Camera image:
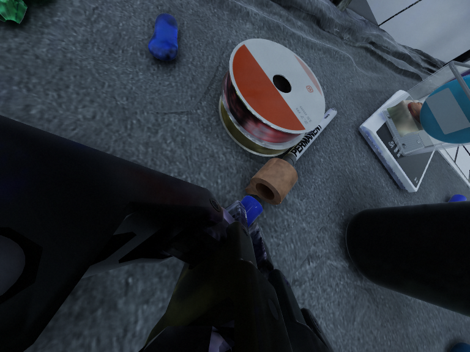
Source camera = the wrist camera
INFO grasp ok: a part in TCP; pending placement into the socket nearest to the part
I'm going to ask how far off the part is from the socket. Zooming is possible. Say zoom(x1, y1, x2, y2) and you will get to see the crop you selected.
zoom(200, 160, 300, 260)
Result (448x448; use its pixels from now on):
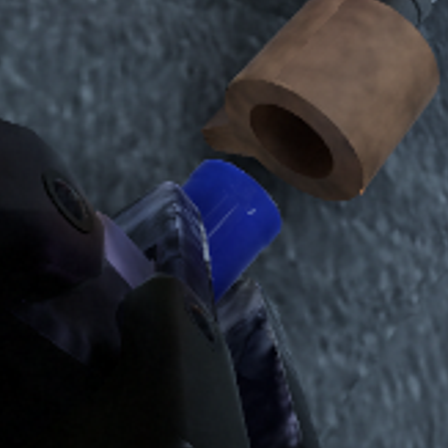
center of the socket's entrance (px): (289, 141)
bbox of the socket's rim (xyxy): [249, 103, 333, 178]
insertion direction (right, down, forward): [0.65, -0.63, 0.42]

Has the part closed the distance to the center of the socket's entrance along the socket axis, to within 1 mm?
no
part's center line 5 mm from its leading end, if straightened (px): (224, 215)
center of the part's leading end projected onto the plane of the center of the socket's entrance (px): (291, 136)

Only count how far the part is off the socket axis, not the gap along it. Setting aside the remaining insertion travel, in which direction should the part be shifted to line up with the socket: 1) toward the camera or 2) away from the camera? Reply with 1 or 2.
2

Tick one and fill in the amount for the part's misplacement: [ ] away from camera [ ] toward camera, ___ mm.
Toward camera, 1.7 mm
